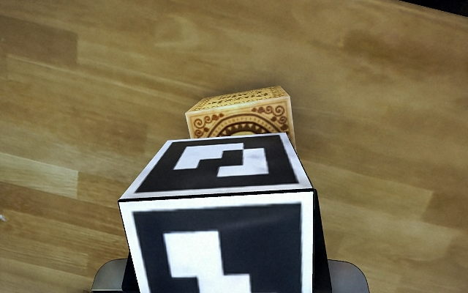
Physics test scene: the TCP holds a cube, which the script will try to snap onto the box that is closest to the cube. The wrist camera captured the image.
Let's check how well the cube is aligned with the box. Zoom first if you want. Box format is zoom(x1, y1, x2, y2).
zoom(110, 20, 370, 280)
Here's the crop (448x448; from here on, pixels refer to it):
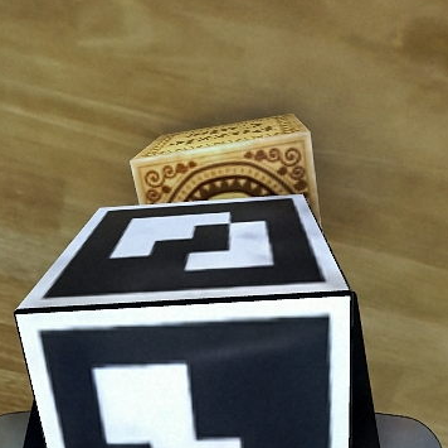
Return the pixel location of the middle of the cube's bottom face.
(208, 293)
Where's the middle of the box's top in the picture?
(232, 233)
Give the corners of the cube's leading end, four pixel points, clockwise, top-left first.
(97, 207), (304, 193), (308, 371), (126, 380)
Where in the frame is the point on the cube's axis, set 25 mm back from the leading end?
(204, 343)
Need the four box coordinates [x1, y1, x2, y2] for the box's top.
[128, 129, 331, 322]
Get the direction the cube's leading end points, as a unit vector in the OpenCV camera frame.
[0.03, -0.33, 0.94]
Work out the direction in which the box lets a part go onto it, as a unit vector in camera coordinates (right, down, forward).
[0.06, -0.29, 0.95]
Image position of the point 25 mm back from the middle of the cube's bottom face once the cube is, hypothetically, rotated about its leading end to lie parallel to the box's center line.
(201, 340)
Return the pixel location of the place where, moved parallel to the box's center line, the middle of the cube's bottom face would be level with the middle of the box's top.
(214, 259)
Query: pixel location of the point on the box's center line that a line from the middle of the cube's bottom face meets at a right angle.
(230, 263)
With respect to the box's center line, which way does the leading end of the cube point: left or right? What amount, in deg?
2° left
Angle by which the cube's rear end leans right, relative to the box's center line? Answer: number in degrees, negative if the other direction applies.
+2
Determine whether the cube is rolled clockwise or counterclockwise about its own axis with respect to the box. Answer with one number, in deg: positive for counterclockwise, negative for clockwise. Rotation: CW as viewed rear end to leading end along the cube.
-5
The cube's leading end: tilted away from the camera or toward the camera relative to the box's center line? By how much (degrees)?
2° toward
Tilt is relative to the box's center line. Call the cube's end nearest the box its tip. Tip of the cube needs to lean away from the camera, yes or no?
Yes
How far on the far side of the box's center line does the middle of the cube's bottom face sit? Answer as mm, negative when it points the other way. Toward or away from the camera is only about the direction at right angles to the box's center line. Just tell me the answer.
+10.0
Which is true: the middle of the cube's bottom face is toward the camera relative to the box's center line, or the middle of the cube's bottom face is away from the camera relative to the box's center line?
Away
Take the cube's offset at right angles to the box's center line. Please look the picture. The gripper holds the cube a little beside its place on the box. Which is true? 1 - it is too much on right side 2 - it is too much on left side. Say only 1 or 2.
2
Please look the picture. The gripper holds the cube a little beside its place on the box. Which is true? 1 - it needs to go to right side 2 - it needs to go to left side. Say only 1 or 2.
1
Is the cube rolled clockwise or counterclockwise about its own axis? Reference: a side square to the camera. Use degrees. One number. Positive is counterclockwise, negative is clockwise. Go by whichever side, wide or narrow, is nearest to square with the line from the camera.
+10
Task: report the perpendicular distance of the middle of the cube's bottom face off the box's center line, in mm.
11.1
